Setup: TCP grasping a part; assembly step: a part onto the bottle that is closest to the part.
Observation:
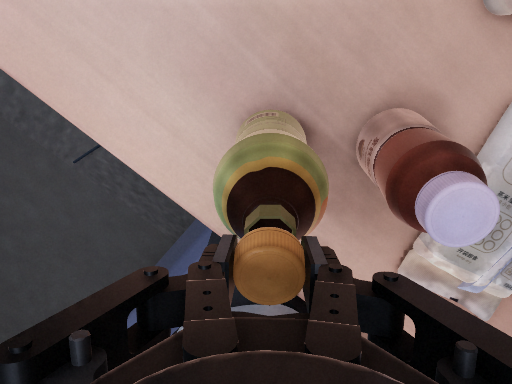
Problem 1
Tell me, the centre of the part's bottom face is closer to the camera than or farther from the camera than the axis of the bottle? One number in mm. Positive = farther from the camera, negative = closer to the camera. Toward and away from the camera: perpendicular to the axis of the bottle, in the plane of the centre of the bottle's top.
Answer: 3.1
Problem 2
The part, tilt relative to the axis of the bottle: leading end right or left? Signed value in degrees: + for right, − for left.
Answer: 0
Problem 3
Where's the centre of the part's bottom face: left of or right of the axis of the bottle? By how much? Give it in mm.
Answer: left, 0.4 mm
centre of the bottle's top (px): x=270, y=239
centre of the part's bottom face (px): x=269, y=255
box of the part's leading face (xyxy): [234, 225, 304, 284]
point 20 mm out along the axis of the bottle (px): x=269, y=262
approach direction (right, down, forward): [0.04, -0.37, 0.93]
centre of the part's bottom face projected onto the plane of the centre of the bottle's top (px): x=269, y=245
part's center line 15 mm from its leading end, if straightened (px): x=268, y=274
